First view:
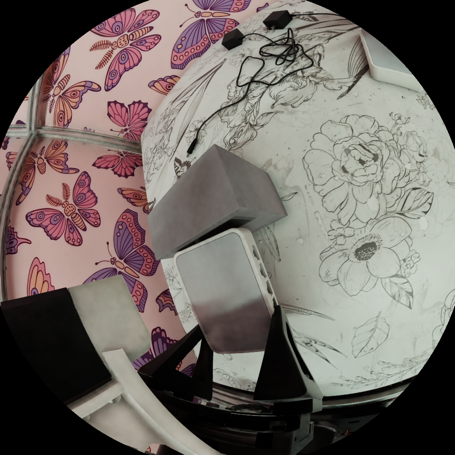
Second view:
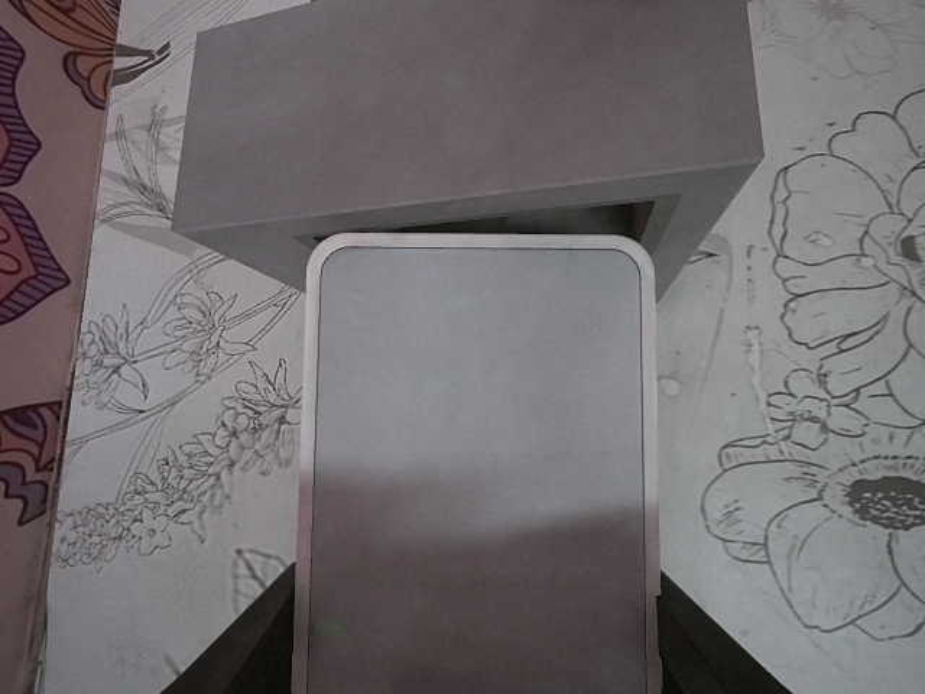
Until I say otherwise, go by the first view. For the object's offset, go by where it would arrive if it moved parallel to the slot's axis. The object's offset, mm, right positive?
-3.1 mm
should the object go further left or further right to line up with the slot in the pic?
further right
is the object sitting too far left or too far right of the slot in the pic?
too far left
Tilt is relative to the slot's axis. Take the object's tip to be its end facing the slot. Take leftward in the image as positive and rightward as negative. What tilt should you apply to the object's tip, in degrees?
-3°
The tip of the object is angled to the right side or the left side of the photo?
It is angled to the left side.
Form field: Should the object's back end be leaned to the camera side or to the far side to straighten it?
The back end should be leaned 5° to the camera side.
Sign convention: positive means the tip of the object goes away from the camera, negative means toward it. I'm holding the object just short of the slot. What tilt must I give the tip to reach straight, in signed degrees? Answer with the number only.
5
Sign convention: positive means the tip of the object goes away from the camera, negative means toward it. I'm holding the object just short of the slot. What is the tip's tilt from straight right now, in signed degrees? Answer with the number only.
-5
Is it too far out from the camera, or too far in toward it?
Too far in toward the camera, 4.7 mm.
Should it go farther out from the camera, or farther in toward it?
Farther out from the camera, 4.7 mm.
